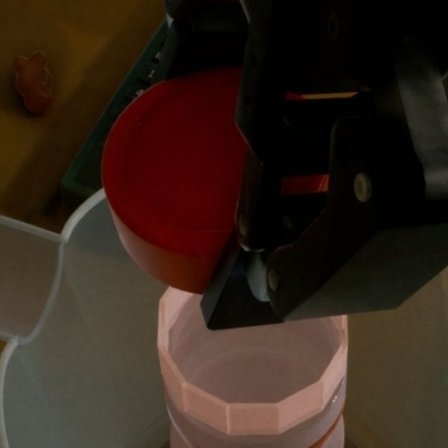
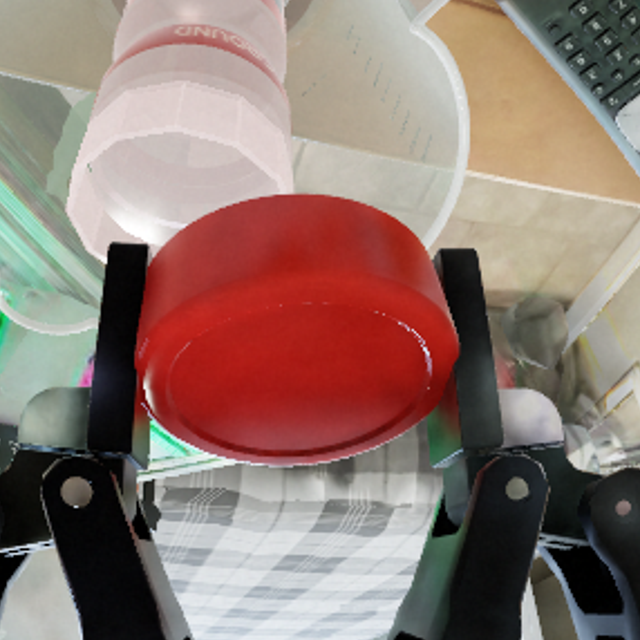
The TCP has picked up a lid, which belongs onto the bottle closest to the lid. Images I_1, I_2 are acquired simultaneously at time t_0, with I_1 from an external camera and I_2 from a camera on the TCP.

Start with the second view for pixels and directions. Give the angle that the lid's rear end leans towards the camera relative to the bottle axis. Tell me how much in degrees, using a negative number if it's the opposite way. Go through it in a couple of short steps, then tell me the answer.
Leading end at [289, 307]
10 mm back along its center line: [293, 348]
If it were straight, that would be at [291, 351]
The difference has a component of 2.9 px closer to the camera
At about 3.22 px/mm, that's 2.9 / 3.22 = 0.9 mm
Its rear end leans asin(0.9 / 10) = 5° that way, so its leading end points farther from the camera
=> 5
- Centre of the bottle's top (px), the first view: [253, 321]
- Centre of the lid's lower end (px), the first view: [225, 200]
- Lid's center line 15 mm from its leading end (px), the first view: [217, 165]
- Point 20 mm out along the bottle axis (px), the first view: [251, 281]
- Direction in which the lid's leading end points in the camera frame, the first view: [0.06, 0.54, 0.84]
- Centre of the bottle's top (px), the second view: [178, 218]
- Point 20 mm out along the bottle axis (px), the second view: [169, 293]
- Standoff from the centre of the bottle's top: 22.6 mm
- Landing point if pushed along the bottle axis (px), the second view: [286, 221]
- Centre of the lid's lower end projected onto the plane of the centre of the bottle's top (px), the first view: [228, 248]
